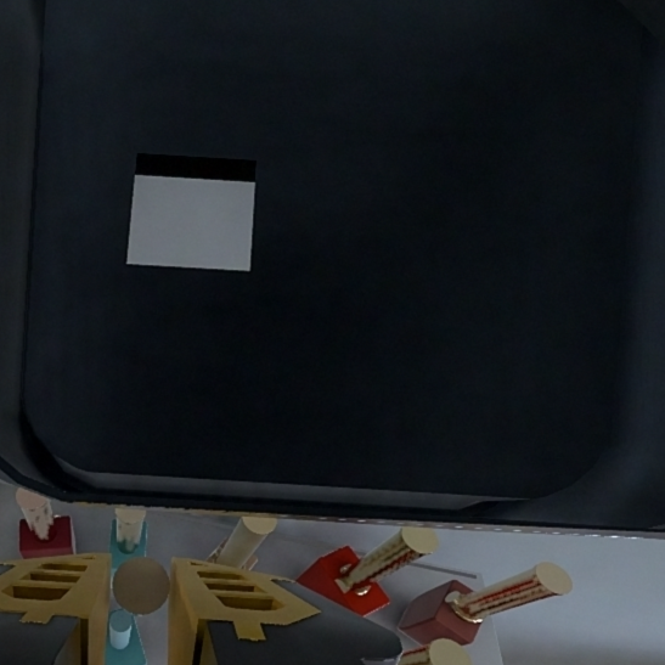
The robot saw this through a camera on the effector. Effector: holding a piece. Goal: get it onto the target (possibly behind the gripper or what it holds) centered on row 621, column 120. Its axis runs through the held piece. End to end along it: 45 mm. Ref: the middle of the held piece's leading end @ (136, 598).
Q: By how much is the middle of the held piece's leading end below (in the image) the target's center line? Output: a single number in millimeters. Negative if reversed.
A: -1

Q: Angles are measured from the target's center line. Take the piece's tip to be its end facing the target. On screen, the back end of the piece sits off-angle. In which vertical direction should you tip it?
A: Up

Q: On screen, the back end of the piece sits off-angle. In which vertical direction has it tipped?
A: Down

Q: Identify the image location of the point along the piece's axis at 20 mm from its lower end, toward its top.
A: (138, 593)

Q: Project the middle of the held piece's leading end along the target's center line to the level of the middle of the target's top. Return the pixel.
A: (133, 617)

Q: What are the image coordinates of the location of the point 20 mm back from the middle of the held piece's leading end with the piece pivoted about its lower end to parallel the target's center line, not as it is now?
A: (140, 579)

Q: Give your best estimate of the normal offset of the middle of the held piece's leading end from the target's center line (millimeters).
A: 6 mm
